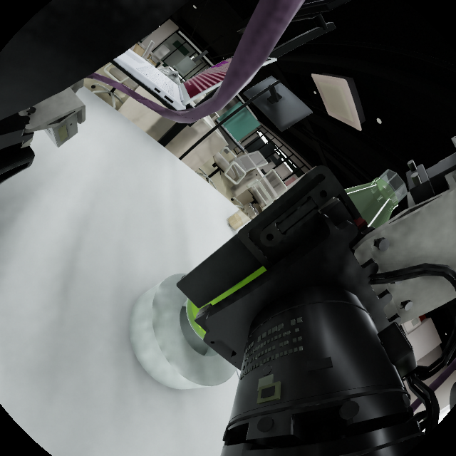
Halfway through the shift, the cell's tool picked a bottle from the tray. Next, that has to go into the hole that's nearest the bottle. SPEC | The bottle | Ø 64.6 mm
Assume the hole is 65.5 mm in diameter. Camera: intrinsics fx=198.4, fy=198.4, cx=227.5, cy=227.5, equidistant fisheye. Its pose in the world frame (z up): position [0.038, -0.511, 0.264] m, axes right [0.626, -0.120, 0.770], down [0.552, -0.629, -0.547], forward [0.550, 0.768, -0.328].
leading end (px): (208, 317)
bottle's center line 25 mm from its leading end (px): (226, 307)
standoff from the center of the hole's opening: 0.011 m
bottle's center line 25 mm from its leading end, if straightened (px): (228, 308)
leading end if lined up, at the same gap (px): (212, 323)
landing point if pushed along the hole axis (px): (201, 321)

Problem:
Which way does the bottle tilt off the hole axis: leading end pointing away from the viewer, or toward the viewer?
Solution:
away

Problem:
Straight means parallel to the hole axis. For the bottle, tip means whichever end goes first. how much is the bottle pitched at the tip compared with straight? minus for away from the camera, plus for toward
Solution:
-2°

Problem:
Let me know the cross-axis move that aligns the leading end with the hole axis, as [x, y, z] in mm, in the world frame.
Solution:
[4.1, -5.4, 0.0]

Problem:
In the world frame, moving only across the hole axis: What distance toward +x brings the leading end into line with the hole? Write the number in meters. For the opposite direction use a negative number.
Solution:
0.004

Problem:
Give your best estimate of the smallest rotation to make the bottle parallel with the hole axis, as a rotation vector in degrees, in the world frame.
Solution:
[2, 4, 0]

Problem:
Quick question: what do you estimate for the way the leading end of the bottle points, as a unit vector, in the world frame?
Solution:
[0.07, -0.03, -1.00]
